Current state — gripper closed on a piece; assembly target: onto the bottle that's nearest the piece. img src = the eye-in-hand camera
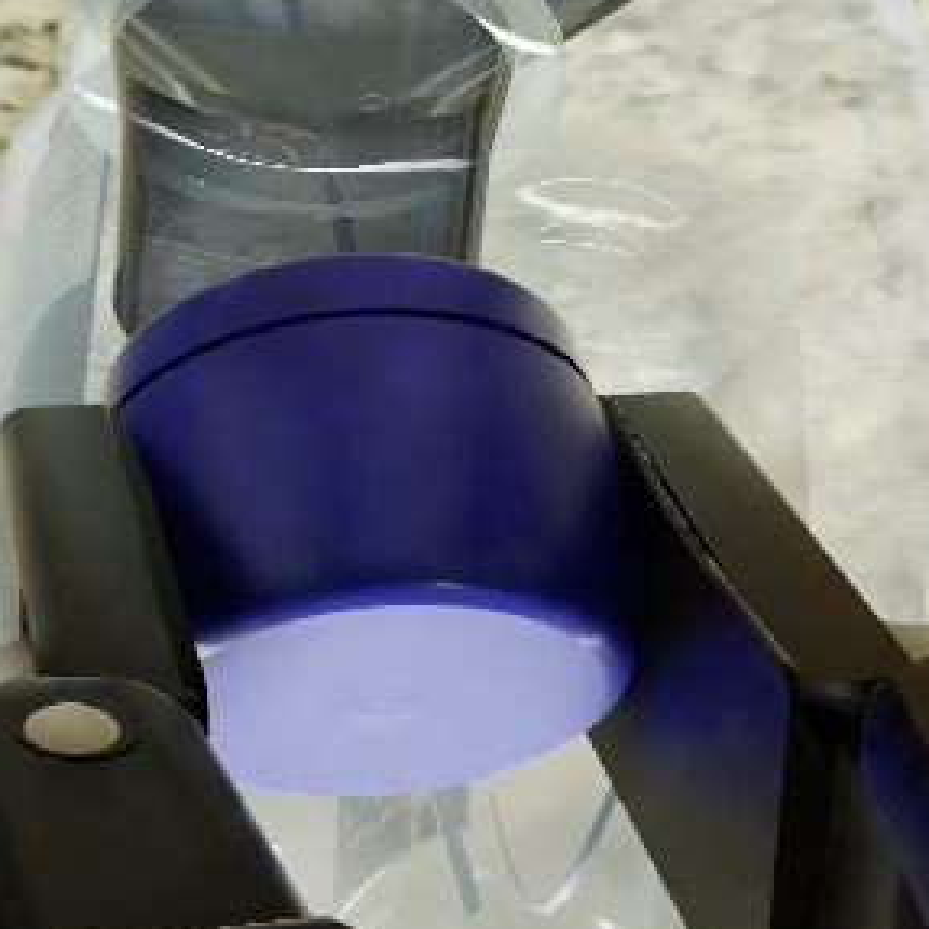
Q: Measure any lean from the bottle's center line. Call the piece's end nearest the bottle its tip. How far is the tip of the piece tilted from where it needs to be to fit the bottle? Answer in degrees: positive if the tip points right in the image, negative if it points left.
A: -9°
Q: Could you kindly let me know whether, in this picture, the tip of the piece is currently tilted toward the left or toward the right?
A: The tip is tilted toward the left.
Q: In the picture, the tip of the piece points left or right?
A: left
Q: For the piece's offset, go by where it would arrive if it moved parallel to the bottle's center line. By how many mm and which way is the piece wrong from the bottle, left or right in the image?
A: 2.9 mm right
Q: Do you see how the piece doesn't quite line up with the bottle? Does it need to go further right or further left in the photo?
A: It needs to go further left.
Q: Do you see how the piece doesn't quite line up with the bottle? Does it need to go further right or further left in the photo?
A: It needs to go further left.
